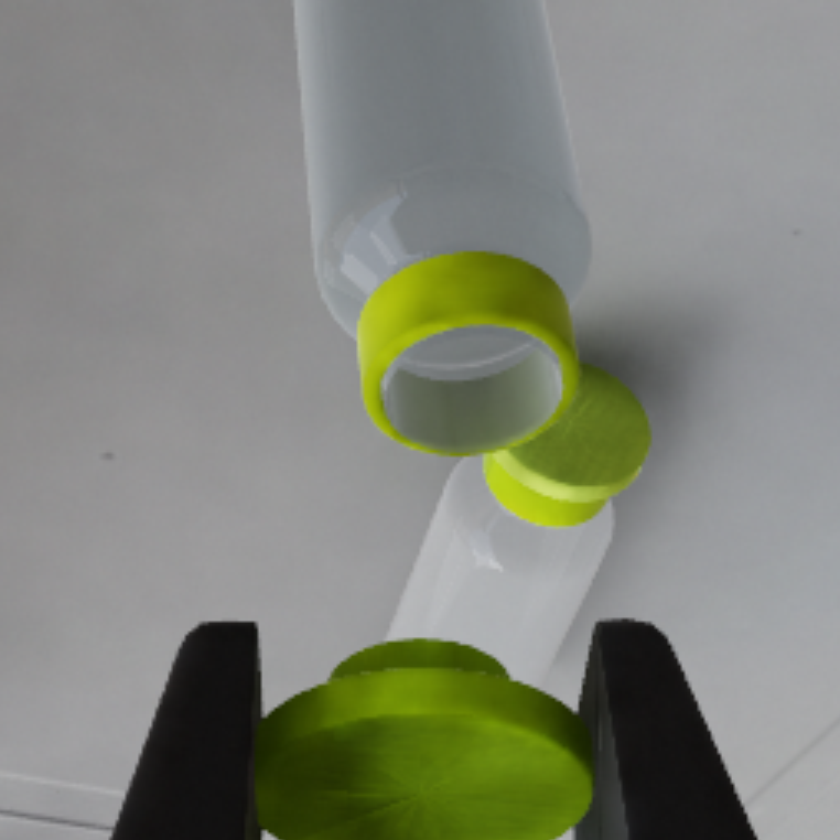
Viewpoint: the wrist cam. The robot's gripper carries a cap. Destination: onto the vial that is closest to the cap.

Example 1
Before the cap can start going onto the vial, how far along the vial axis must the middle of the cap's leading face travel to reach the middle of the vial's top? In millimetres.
29 mm

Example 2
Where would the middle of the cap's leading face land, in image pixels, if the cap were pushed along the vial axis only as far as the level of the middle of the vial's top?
[374, 283]

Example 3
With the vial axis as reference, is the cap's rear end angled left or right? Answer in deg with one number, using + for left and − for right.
5

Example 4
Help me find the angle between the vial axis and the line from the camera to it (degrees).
50°

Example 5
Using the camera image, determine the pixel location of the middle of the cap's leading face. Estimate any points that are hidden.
[419, 682]

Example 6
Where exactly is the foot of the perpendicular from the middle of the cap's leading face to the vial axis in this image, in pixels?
[531, 778]

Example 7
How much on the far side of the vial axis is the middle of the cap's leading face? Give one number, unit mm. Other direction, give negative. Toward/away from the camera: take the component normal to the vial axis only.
-11

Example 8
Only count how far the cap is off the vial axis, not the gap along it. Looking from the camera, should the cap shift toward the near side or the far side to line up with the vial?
Far side

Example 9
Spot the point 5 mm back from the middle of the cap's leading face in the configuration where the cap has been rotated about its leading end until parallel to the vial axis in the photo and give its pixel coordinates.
[429, 767]

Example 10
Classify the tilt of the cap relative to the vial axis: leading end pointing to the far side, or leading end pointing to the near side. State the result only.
Near side

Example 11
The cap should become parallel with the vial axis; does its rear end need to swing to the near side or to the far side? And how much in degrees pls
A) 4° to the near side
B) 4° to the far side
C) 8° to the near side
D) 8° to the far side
A

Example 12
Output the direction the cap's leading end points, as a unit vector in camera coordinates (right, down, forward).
[-0.05, -0.78, 0.62]

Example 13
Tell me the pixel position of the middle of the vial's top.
[473, 390]
